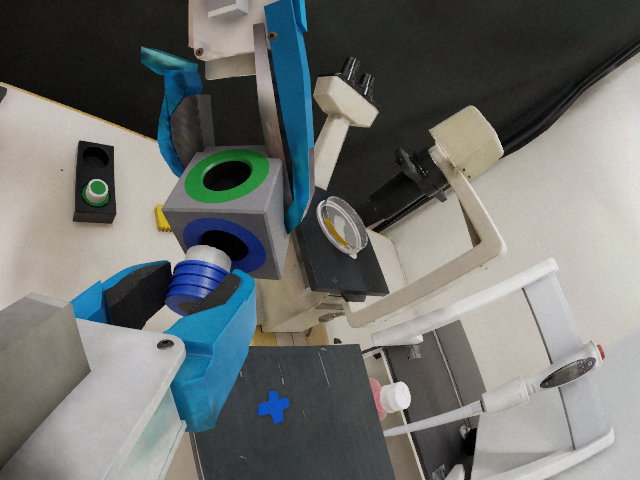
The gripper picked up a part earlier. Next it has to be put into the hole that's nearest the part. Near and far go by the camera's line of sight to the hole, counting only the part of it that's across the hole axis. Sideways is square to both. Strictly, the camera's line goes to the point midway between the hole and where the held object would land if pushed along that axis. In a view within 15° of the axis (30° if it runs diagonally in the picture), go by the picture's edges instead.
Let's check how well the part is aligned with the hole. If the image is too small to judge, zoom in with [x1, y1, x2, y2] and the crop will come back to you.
[150, 210, 260, 320]
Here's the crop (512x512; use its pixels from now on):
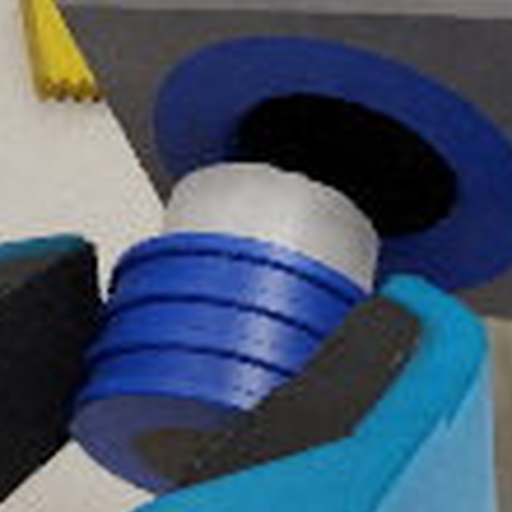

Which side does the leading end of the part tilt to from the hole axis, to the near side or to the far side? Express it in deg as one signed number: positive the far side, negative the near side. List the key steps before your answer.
If it were straight, the part would be seen about 58° from end-on
It's seen about 60° from end-on
Its tail end leans 60 - 58 = 2° to the far side, so its leading end points to the near side
Final answer: -2

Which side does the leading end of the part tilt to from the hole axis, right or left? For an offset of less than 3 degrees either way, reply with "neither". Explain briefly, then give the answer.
Leading end at (274, 223)
30 mm back along its center line: (229, 406)
If it were straight, that would be at (213, 398)
The difference has a component of 18.0 px right
At about 7.25 px/mm, that's 18.0 / 7.25 = 2.5 mm
Its tail end leans asin(2.5 / 30) = 5° that way, so its leading end points left
Final answer: left

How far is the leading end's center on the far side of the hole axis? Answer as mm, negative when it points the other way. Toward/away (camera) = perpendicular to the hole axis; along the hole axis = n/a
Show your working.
Leading end at (274, 223), hole at (340, 178)
Gap along the axis ≈ 3.3 mm
Pushed straight in, it lands at (281, 205)
Its miss has a component of 46.2 px to the far side
Scale that way ≈ 3.78 px/mm
Offset = 46.2 / 3.78 = 12.2 mm
Final answer: 12.2

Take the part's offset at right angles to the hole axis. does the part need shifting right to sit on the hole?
yes

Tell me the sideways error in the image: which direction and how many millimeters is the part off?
Left, 6.9 mm

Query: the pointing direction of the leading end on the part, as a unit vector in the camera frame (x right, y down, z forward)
[0.02, -0.80, 0.60]

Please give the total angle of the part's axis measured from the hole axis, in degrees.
5 degrees
